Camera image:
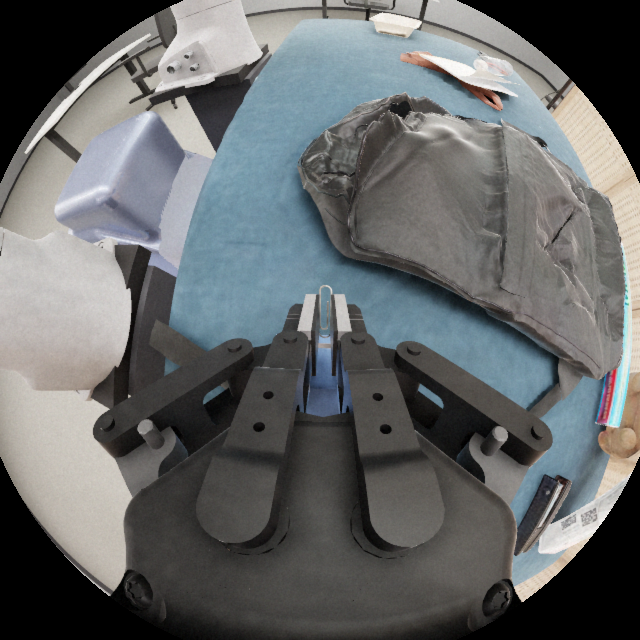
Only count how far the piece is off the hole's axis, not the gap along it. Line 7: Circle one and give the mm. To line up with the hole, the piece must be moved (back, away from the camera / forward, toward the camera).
Back, away from the camera, 7.9 mm
